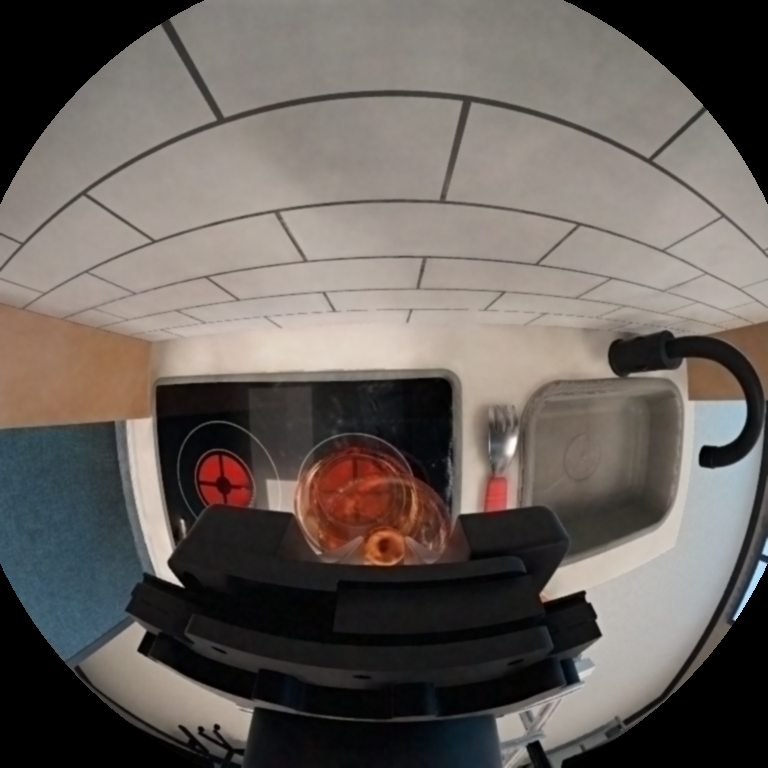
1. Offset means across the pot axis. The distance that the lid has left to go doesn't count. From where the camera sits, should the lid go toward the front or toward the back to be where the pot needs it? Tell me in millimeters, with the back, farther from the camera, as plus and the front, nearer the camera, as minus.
-7.5 mm
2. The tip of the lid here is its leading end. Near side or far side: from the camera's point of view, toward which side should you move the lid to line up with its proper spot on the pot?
Near side
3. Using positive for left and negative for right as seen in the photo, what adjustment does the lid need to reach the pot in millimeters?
+19.5 mm
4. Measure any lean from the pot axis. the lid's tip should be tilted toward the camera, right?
yes
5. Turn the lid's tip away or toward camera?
toward
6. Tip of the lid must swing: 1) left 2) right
1
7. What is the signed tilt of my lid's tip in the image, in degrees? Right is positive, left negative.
2°
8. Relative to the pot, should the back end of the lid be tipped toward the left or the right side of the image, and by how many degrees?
Toward the right side, 2 degrees
